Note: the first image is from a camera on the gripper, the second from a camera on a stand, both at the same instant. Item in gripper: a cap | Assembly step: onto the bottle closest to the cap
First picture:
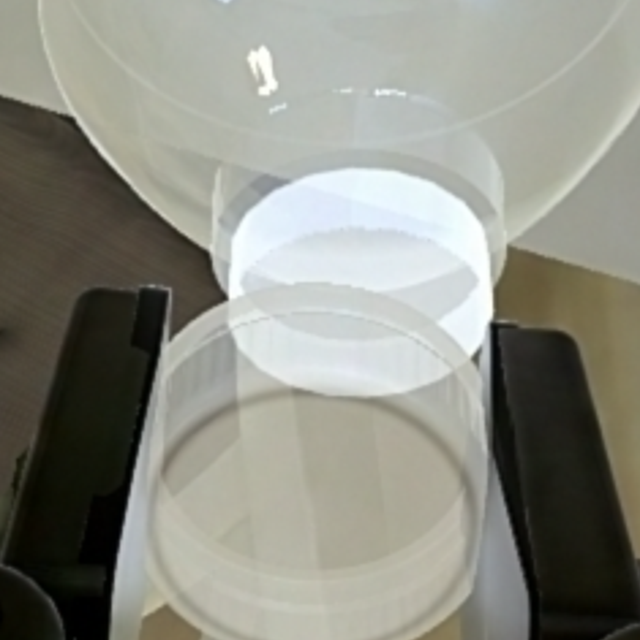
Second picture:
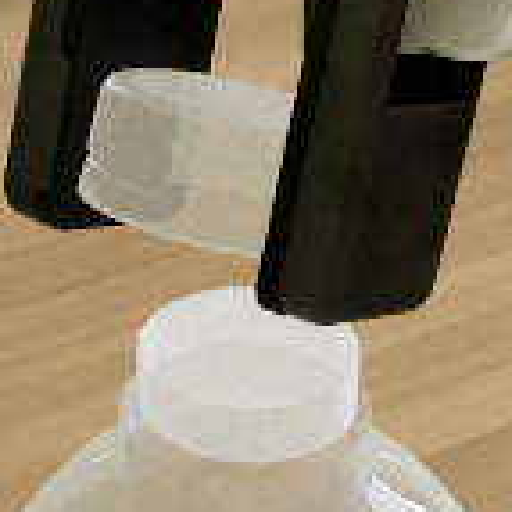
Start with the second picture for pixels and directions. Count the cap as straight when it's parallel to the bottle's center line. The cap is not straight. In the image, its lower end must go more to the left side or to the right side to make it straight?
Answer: right
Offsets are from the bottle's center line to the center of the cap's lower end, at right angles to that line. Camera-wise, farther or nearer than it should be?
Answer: Farther
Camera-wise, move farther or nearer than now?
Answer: Nearer
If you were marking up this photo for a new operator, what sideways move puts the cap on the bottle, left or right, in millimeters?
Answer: Right, 2.8 mm
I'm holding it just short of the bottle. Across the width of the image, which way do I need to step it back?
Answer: To the right.
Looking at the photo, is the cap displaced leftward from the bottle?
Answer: Yes
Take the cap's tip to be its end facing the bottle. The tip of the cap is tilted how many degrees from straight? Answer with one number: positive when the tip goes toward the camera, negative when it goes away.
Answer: +18°
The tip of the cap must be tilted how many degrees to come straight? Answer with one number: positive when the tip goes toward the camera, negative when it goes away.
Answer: -18°
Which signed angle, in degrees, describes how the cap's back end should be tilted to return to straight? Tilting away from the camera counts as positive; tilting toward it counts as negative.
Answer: -18°
